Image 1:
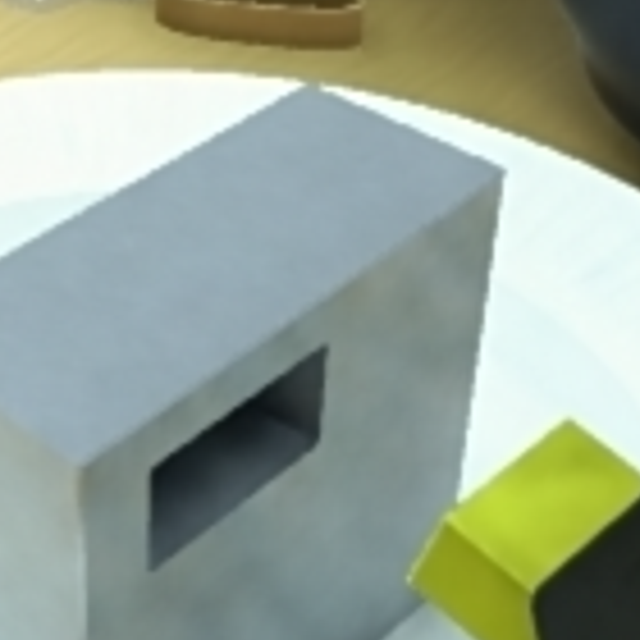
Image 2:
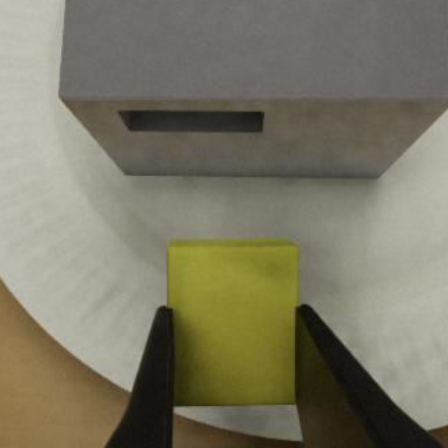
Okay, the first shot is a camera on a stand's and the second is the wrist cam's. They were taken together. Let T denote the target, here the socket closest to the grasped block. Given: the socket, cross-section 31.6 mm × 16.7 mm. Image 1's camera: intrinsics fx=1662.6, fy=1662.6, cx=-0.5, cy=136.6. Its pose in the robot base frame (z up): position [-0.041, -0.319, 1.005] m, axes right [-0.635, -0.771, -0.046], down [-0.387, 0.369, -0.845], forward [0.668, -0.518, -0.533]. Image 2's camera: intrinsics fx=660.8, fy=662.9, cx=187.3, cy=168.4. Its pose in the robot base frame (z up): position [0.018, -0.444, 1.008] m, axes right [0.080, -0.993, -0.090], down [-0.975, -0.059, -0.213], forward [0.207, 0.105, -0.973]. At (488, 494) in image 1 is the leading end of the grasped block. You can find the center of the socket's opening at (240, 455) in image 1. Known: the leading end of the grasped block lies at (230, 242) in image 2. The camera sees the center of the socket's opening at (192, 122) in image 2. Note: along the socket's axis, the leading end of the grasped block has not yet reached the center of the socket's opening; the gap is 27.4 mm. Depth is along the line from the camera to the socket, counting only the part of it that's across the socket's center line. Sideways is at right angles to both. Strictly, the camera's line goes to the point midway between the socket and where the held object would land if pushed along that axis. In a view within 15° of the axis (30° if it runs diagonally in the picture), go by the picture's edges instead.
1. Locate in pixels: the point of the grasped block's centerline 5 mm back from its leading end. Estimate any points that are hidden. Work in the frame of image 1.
(526, 525)

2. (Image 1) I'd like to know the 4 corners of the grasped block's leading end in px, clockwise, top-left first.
(443, 513), (569, 412), (527, 478), (403, 582)

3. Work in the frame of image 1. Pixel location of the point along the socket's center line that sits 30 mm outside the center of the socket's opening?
(453, 592)

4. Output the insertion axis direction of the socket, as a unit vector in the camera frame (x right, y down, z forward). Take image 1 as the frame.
[-0.67, -0.37, 0.64]

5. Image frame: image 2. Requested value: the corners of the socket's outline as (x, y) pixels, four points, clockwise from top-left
(116, 110), (264, 111), (262, 132), (129, 131)

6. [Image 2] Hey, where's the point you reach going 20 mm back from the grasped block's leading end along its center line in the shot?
(230, 339)

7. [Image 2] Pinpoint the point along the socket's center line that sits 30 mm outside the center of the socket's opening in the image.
(188, 256)

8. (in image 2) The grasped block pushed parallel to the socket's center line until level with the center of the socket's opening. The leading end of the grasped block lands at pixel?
(233, 113)

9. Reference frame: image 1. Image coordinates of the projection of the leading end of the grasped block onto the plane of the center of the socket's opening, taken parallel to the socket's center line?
(292, 379)

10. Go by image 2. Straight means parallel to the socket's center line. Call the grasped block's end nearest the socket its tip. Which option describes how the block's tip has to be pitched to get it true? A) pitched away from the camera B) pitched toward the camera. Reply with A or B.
A

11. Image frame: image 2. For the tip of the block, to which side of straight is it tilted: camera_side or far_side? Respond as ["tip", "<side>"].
["tip", "camera_side"]

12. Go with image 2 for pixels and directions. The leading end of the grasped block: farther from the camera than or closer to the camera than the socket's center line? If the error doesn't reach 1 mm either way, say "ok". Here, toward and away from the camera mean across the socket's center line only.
Closer

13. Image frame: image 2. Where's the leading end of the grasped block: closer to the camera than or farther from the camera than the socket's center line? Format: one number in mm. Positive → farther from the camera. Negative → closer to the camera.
-7

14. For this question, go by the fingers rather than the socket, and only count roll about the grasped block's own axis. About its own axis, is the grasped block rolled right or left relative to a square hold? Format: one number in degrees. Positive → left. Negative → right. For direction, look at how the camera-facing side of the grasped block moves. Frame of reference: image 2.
0

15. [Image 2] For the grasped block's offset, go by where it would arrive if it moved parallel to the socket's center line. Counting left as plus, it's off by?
-9 mm

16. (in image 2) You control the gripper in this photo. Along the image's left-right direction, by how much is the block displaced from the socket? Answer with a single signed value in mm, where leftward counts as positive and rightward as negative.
-9 mm

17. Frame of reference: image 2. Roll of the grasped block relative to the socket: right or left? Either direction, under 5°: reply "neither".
Right

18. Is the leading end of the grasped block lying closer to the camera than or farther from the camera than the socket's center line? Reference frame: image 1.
Farther

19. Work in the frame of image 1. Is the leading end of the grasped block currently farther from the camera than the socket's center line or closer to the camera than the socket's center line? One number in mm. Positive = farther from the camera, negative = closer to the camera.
1

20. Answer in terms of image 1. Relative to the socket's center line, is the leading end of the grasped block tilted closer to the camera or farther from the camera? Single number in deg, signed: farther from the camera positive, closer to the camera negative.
-11

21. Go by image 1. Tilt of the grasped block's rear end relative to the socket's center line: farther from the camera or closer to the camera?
Farther
